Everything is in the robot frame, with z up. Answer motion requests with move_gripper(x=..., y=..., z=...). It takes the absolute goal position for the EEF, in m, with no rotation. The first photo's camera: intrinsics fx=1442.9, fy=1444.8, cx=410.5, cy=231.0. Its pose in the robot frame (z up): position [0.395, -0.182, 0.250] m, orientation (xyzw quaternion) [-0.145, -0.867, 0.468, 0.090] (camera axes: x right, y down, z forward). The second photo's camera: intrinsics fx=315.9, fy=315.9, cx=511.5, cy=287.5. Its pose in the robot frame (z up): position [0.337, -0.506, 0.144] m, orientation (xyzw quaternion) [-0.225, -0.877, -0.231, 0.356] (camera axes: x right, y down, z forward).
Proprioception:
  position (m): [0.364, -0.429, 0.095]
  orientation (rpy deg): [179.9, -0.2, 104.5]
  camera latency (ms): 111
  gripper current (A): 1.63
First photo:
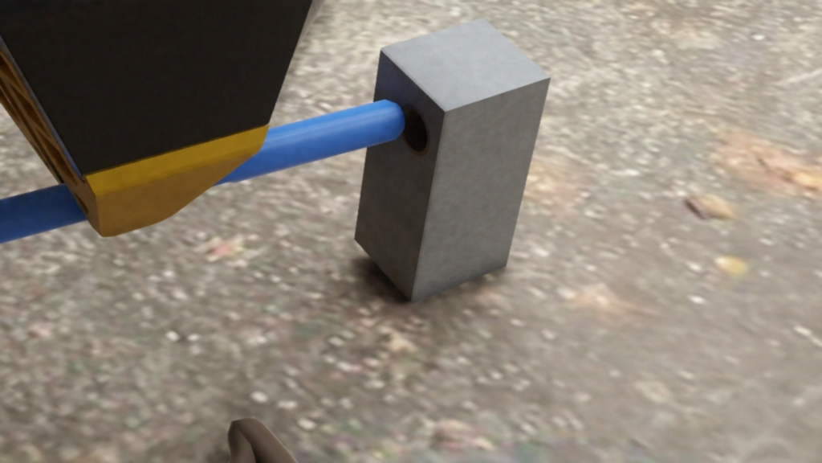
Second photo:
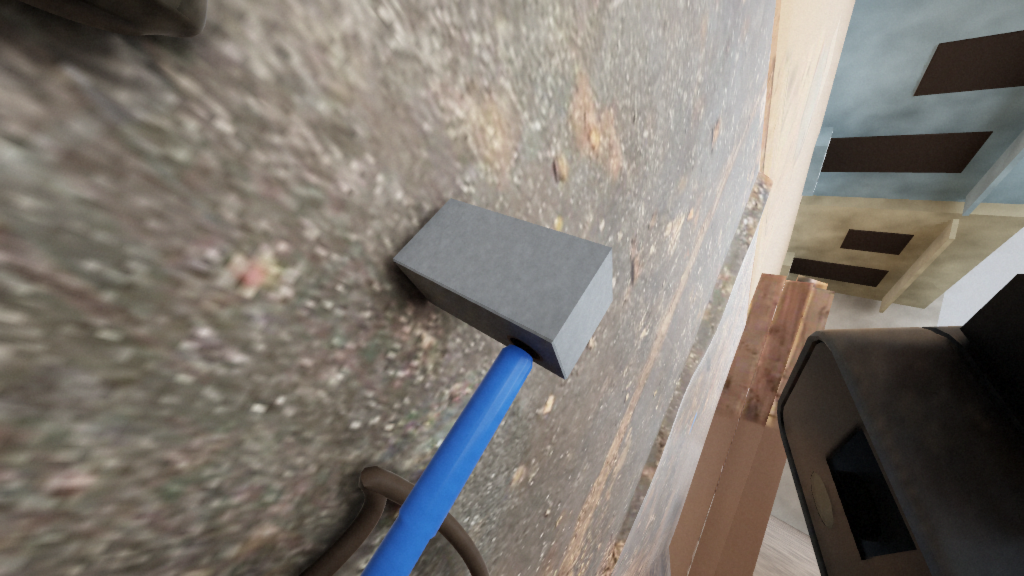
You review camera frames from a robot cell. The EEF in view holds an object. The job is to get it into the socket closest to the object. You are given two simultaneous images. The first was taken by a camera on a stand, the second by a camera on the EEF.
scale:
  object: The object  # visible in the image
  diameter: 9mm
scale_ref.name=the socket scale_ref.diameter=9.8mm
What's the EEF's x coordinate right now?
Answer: 0.364
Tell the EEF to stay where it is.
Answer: move_gripper(x=0.364, y=-0.429, z=0.095)
